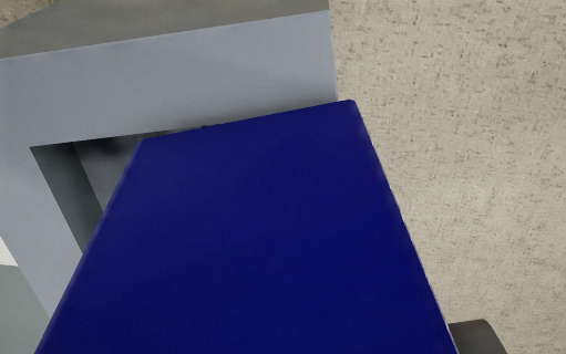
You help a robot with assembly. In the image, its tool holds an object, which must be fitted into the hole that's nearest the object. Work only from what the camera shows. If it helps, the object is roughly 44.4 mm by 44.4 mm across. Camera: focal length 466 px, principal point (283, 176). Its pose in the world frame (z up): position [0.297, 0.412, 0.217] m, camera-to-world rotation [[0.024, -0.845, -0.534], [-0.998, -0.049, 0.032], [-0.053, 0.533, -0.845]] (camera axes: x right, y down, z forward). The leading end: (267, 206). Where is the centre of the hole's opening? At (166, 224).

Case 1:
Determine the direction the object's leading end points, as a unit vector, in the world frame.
[0.00, 0.08, -1.00]
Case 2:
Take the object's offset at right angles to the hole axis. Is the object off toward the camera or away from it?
toward
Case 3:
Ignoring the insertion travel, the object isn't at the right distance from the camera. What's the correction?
Move it farther from the camera.
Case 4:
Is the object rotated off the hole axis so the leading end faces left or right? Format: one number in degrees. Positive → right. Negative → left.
-5
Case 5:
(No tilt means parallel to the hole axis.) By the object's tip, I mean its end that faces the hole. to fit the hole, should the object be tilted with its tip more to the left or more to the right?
right
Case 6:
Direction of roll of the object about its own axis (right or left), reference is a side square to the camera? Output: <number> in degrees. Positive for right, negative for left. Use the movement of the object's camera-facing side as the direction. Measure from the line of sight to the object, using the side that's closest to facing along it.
-12
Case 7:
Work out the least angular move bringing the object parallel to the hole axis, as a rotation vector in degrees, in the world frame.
[-5, 0, 0]
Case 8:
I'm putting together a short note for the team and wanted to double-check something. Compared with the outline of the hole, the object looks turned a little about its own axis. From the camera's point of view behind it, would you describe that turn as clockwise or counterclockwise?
Counterclockwise
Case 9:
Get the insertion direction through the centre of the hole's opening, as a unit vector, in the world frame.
[0.00, 0.00, -1.00]
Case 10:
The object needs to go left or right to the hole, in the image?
Left
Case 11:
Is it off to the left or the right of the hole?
right
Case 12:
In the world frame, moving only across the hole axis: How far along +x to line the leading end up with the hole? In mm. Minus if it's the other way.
-9.6
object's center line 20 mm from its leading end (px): (268, 269)
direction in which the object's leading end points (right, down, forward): [-0.03, -0.54, 0.84]
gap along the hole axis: 3.9 mm
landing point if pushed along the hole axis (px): (269, 196)
